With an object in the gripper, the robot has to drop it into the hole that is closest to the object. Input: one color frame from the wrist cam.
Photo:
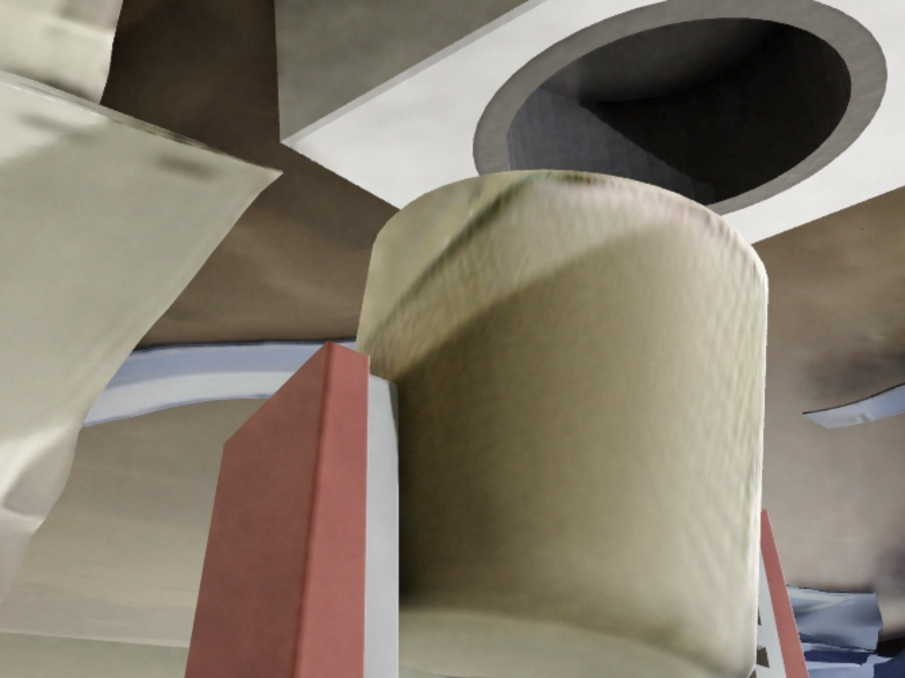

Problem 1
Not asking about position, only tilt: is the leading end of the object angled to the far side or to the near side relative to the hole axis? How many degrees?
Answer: far side, 4°
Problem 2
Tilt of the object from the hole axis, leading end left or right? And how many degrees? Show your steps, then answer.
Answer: Leading end at (565, 272)
30 mm back along its center line: (533, 572)
If it were straight, that would be at (608, 575)
The difference has a component of 71.2 px left
At about 11.38 px/mm, that's 71.2 / 11.38 = 6.3 mm
Its back end leans asin(6.3 / 30) = 12° that way, so its leading end points right
Answer: right, 12°
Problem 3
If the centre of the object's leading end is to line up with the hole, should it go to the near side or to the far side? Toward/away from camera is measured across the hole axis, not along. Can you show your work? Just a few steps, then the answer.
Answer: Leading end at (565, 272), hole at (674, 130)
Gap along the axis ≈ 22.6 mm
Pushed straight in, it lands at (539, 79)
Its miss has a component of 77.1 px to the near side
Scale that way ≈ 5.19 px/mm
Offset = 77.1 / 5.19 = 14.9 mm
Answer: far side
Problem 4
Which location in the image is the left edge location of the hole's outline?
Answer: (507, 164)
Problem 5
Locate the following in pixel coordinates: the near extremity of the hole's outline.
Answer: (666, 24)
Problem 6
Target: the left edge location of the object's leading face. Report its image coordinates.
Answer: (381, 271)
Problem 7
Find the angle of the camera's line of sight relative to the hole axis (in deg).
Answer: 58°
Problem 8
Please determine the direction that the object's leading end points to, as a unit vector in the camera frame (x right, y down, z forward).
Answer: [0.14, -0.92, 0.37]
